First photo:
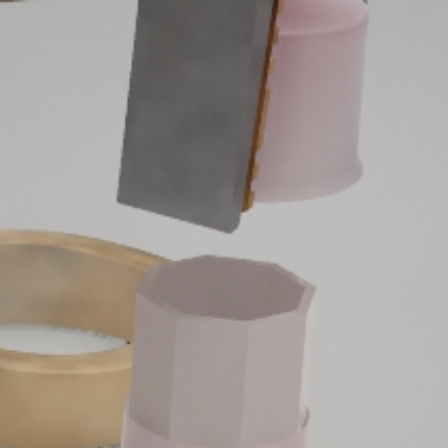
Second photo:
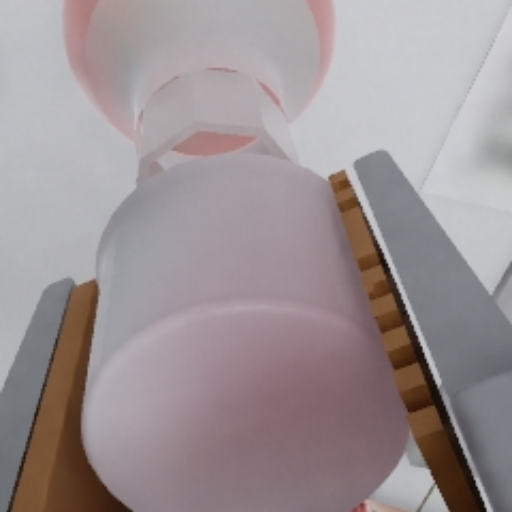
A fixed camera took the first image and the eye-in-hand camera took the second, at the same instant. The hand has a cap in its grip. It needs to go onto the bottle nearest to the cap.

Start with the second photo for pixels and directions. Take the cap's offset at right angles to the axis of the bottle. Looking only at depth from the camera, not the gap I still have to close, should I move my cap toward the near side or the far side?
Toward the far side.

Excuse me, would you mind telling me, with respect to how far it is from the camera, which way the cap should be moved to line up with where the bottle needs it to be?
Farther from the camera

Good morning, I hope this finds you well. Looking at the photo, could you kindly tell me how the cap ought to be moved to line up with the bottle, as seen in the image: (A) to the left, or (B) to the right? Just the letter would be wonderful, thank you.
A
